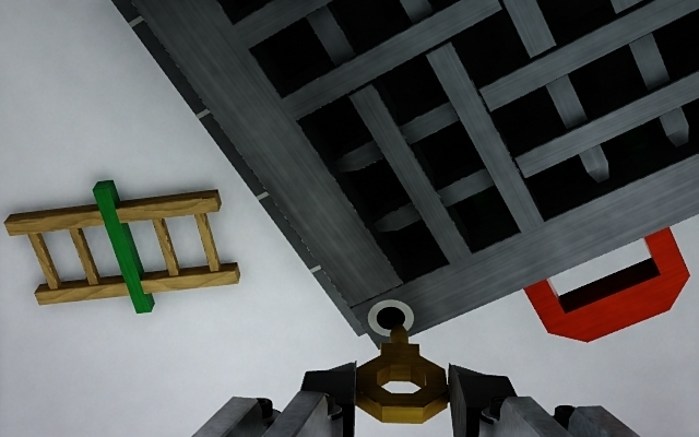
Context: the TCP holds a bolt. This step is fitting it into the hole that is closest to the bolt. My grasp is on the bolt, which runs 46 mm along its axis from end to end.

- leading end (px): (398, 328)
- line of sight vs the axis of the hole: 38 degrees
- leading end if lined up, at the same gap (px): (390, 321)
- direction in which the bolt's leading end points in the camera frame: [0.04, -0.39, 0.92]

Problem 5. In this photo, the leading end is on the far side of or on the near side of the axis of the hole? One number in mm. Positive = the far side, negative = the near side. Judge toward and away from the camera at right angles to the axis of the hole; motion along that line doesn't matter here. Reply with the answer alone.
3

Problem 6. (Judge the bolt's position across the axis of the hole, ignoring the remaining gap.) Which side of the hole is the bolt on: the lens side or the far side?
the far side
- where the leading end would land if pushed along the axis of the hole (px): (398, 325)

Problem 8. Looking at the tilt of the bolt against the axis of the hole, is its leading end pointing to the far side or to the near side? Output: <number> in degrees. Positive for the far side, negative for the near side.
7

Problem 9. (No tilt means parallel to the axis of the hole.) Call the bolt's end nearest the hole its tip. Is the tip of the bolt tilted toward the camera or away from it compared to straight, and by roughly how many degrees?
Away from the camera, 7°
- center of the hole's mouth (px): (390, 318)
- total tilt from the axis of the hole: 7 degrees
